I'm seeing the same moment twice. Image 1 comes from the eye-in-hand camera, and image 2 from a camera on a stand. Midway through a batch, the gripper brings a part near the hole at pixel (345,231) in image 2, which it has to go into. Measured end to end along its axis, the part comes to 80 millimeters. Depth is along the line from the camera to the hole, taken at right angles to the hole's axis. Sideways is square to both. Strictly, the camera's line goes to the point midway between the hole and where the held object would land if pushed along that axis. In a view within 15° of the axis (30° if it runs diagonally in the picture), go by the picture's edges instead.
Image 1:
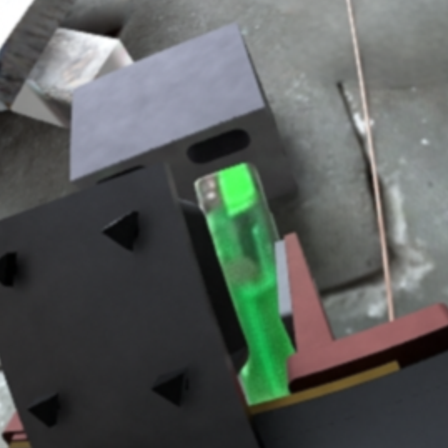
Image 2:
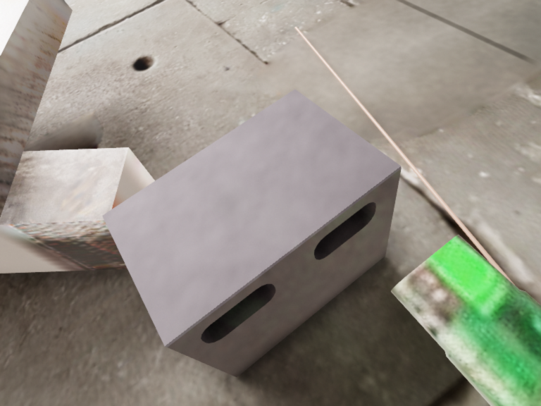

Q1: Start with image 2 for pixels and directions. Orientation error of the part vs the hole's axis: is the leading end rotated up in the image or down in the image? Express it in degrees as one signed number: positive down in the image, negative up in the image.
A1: -4
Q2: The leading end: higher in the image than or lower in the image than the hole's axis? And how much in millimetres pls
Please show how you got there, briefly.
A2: Leading end at (424, 263), hole at (345, 231)
Gap along the axis ≈ 25.5 mm
Pushed straight in, it lands at (352, 200)
Its miss has a component of 27.9 px up in the image
Scale that way ≈ 3.29 px/mm
Offset = 27.9 / 3.29 = 8.5 mm
=> higher, 8.5 mm
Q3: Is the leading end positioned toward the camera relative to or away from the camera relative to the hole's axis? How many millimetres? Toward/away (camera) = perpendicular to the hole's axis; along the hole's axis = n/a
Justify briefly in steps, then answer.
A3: Image 2: leading end at (424, 263), hole at (345, 231)
Image 1: leading end at (225, 176), hole at (218, 147)
Let g be the gap along the axis, d the offset away from image 2's camera, and s the offset downward in image 2
s ≈ -8.5 mm
In image 2 it looks 19.0 mm out along the axis: 0.93 g + 0.36 d + 0.01 s = 19.0
In image 1 it looks 0.0 mm across the axis (right is positive): 0.53 d - 0.85 s = 0.0
Solving: g = 25.8 mm, d = -13.6 mm
=> toward, 13.6 mm
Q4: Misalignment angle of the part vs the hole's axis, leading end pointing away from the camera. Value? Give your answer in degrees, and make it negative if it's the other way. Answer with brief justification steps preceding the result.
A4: If it were straight, the part would be seen about 81° from end-on
It's seen about 87° from end-on
Its tail end leans 87 - 81 = 6° away from the camera, so its leading end points toward the camera
=> -6
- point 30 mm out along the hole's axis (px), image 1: (234, 210)
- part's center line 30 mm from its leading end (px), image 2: (533, 372)
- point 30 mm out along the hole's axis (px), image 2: (420, 303)
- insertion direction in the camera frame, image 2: [-0.57, -0.62, 0.54]
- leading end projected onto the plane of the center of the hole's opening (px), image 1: (212, 121)
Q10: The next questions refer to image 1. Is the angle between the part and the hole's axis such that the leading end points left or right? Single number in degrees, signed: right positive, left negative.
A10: 0
